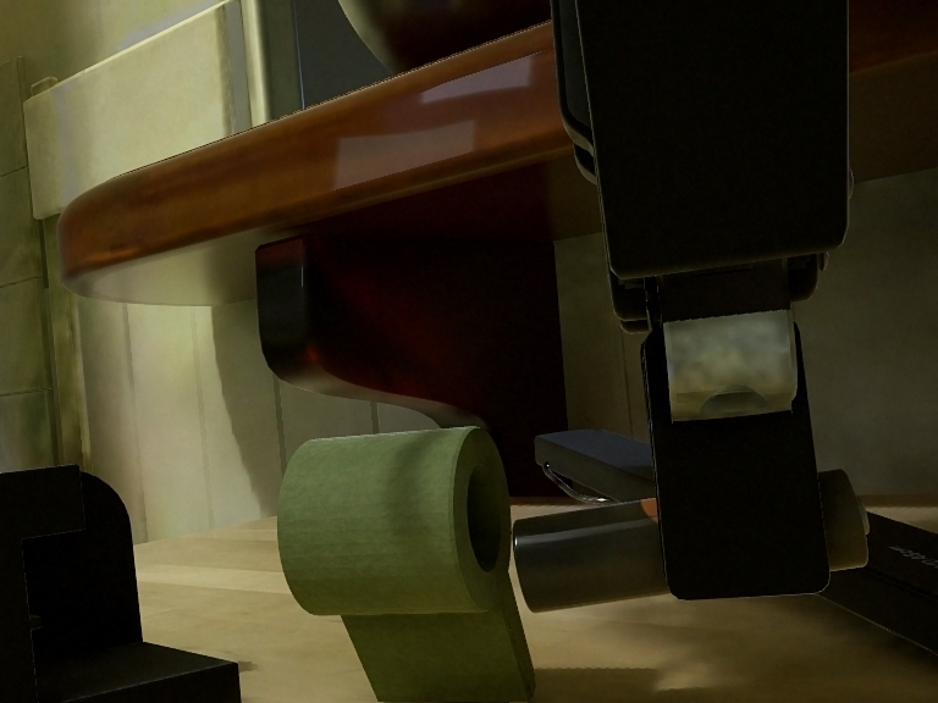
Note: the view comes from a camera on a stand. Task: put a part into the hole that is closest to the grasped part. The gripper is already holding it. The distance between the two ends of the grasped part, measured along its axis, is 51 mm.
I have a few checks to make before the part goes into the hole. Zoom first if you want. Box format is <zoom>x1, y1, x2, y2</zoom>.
<zoom>380, 323, 760, 703</zoom>
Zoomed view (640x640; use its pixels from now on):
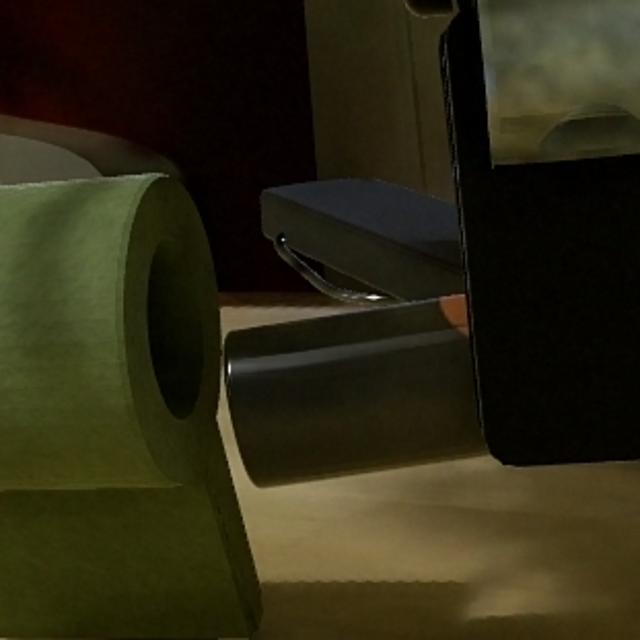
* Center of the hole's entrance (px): (176, 327)
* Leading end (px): (234, 411)
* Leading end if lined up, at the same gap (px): (226, 324)
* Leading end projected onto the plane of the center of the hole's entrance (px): (183, 413)
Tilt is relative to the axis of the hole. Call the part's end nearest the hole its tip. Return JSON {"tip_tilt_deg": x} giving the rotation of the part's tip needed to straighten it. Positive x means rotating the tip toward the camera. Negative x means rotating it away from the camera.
{"tip_tilt_deg": -8}
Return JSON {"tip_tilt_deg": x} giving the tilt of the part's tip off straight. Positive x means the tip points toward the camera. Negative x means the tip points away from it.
{"tip_tilt_deg": 8}
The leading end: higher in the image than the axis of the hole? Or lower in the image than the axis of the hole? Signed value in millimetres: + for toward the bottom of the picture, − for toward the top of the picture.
7.7
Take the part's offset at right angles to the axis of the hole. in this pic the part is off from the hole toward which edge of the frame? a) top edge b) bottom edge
b
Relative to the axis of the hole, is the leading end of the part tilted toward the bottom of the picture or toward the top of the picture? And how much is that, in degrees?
Down, 8°
